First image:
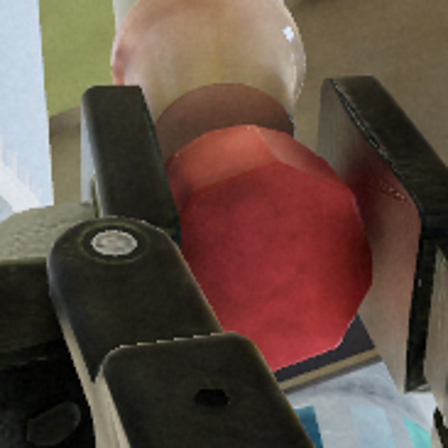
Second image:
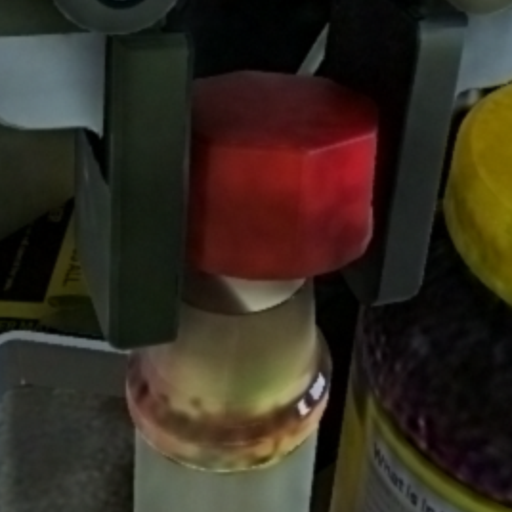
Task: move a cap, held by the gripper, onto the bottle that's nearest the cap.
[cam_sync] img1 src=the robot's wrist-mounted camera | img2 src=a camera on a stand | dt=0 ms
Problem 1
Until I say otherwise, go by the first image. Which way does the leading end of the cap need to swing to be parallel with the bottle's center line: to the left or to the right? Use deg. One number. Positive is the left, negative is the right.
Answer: -8

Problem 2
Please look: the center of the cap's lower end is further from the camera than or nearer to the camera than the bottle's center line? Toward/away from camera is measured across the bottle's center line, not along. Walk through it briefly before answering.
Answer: The first image: leading end at (239, 223), bottle at (222, 145)
The second image: leading end at (264, 227), bottle at (237, 259)
Let g be the gap along the axis, d the offset away from the first image's camera, and s the offset to the right in the first image
s ≈ 0.3 mm
In the first image it looks 9.4 mm out along the axis: 0.55 g + 0.83 d = 9.4
In the second image it looks 3.7 mm out along the axis: 0.73 g - 0.59 d + 0.35 s = 3.7
Solving: g = 9.2 mm, d = 5.3 mm
Final answer: Further

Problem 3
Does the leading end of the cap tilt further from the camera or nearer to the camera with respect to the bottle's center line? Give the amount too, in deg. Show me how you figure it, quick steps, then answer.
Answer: Leading end at (239, 223)
10 mm back along its center line: (257, 256)
If it were straight, that would be at (249, 276)
The difference has a component of 16.2 px nearer to the camera
At about 7.06 px/mm, that's 16.2 / 7.06 = 2.3 mm
Its back end leans asin(2.3 / 10) = 13° that way, so its leading end points further from the camera
Final answer: Further, 13°
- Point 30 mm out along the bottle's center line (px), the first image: (251, 302)
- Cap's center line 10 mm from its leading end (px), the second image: (269, 144)
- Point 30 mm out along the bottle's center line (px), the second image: (247, 49)
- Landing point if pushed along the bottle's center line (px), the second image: (260, 286)
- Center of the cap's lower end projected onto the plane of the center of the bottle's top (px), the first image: (231, 180)

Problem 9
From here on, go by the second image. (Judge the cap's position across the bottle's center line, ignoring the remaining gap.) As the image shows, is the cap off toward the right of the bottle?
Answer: Yes

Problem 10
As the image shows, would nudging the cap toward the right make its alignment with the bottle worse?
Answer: Yes
